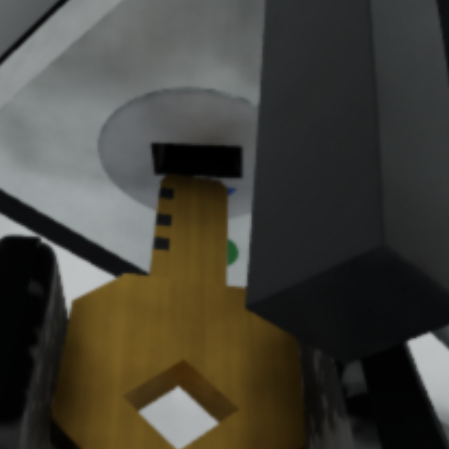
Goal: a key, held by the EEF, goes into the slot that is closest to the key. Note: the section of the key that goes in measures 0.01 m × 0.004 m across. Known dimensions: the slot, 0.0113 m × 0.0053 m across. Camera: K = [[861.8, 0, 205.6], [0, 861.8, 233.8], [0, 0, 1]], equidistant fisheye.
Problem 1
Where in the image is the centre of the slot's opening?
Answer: [197, 160]
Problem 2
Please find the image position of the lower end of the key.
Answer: [193, 181]
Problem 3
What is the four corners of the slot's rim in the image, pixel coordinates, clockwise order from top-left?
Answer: [155, 145], [237, 149], [238, 175], [158, 172]
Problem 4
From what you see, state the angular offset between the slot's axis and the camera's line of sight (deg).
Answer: 50
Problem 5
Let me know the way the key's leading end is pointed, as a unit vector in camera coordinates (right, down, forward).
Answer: [0.03, -0.64, 0.76]
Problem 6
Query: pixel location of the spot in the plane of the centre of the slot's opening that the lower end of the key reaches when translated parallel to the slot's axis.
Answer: [194, 172]
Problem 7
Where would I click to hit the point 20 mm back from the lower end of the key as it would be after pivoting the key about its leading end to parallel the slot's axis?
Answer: [179, 295]
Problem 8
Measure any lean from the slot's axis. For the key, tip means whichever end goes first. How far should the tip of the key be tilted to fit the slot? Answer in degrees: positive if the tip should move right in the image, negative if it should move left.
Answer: +2°
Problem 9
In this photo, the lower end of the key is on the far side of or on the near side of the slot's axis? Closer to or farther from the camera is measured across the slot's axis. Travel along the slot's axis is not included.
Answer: far side
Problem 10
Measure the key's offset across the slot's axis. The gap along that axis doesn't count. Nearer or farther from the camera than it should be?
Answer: farther
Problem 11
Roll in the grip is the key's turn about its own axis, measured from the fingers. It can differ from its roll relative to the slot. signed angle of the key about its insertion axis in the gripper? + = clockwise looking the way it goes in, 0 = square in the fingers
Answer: +6°
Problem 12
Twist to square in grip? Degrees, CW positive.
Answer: -6°
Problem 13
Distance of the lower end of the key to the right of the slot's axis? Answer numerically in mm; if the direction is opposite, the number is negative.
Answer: -0.2
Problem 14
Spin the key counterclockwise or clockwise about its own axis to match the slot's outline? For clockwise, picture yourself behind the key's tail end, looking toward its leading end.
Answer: counterclockwise
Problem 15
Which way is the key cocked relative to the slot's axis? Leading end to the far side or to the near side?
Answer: far side
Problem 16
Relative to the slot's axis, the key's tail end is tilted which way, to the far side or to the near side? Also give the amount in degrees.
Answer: 15° to the near side
